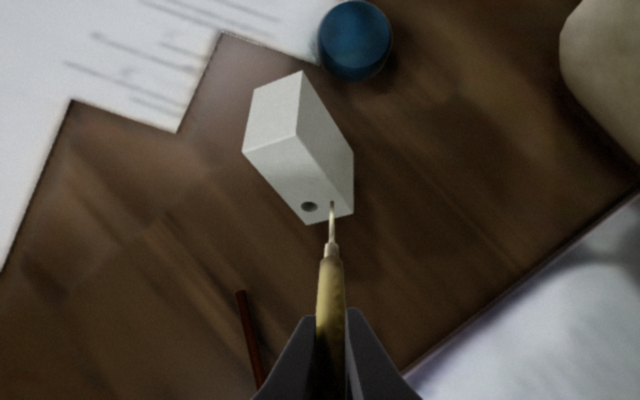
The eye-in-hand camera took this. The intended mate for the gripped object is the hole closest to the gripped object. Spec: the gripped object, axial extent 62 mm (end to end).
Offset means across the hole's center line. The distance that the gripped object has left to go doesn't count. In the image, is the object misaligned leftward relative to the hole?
No
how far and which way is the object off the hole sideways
7.2 mm right
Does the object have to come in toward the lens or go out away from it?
out
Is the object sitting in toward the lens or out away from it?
in
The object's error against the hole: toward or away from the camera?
Toward
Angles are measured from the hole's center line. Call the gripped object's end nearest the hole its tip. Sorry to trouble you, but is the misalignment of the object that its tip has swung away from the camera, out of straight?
No
